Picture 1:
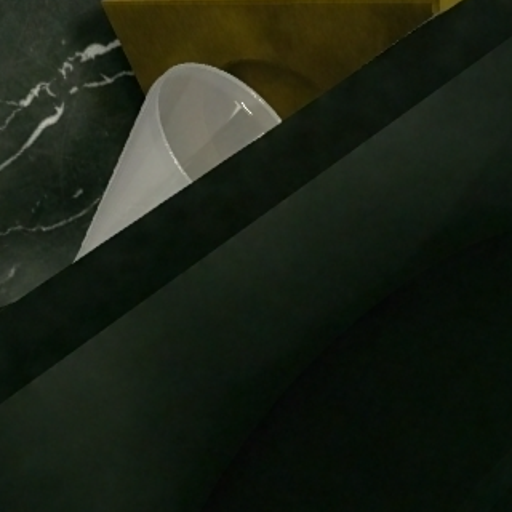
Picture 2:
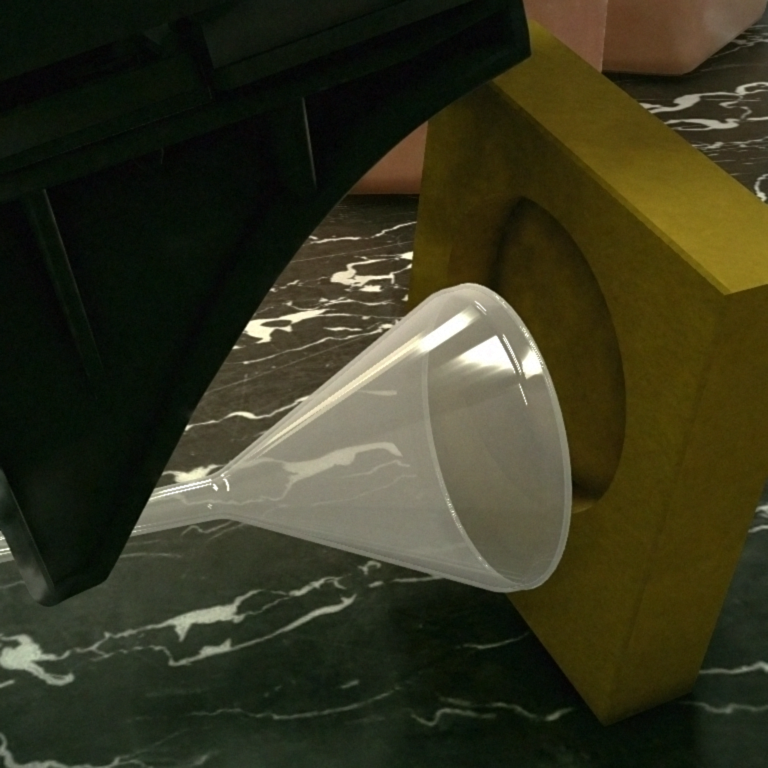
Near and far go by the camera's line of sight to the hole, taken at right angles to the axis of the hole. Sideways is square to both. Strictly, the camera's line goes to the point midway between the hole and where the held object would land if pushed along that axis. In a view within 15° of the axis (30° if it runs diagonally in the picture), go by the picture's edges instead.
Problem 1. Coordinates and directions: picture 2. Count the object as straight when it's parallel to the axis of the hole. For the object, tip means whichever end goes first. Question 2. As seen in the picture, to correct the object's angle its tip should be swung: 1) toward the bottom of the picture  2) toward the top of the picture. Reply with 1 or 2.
2
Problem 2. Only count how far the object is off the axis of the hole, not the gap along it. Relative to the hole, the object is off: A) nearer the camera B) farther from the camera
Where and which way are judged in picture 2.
B
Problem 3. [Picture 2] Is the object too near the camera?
No
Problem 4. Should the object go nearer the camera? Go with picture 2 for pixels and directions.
Yes
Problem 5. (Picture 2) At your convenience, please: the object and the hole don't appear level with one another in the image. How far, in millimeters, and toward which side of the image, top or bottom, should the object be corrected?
Toward the top, 13 mm
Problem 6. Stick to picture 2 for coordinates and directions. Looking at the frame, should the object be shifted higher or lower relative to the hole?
Higher
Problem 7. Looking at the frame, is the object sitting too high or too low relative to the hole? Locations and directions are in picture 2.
Too low
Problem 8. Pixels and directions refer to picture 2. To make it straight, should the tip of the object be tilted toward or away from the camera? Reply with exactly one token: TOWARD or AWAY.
AWAY
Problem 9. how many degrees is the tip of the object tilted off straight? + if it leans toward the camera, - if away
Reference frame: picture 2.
+2°
